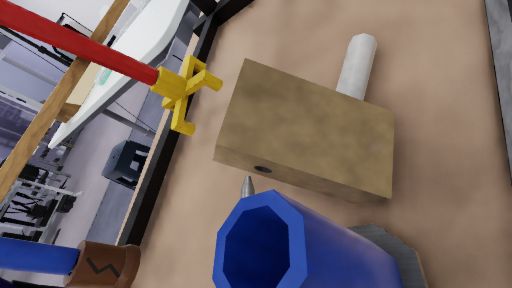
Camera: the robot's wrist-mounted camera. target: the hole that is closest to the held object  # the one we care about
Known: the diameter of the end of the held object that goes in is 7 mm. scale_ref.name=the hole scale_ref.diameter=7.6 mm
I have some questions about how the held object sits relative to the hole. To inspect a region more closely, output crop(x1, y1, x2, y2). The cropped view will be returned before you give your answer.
crop(200, 130, 300, 230)
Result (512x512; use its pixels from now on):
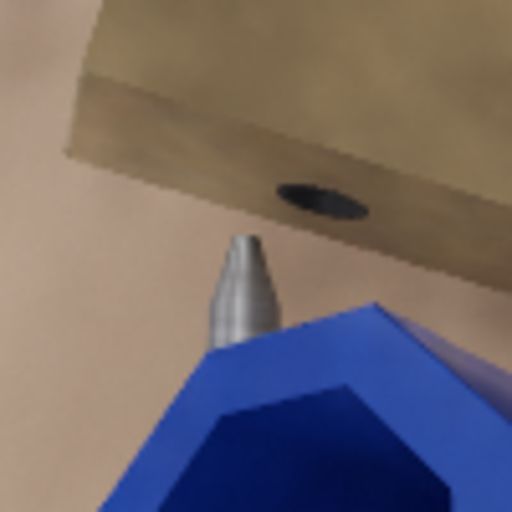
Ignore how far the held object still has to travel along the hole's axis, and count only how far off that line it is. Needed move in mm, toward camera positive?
8 mm
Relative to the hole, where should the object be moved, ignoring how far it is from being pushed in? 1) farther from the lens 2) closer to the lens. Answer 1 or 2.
2
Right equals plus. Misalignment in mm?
-6 mm
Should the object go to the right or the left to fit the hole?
It should go to the right.
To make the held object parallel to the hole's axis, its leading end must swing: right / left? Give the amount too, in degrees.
Right, 14 deg
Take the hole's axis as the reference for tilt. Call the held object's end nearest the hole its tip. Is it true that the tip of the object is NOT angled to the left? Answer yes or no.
no
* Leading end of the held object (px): [245, 237]
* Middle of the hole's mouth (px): [322, 202]
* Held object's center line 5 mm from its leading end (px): [245, 288]
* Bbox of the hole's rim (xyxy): [283, 187, 361, 216]
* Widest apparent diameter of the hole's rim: 81 px
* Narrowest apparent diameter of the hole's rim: 23 px
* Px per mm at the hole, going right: 10.7
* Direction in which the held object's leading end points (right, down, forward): [0.01, -0.95, 0.32]
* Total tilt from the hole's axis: 14 deg
